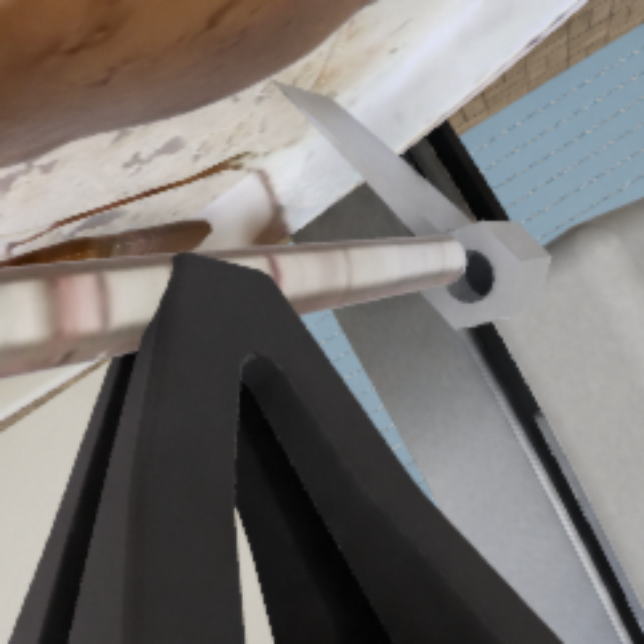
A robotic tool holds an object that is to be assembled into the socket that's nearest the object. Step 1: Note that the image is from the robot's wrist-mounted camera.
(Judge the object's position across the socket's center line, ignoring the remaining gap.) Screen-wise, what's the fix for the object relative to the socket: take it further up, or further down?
Take it further down on the screen.
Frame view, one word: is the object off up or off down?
up
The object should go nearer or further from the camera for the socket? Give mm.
Nearer, 2 mm.
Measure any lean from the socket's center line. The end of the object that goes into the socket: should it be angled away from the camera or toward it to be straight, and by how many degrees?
Away from the camera, 13.2°
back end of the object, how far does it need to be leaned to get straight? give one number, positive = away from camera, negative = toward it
-13.2°
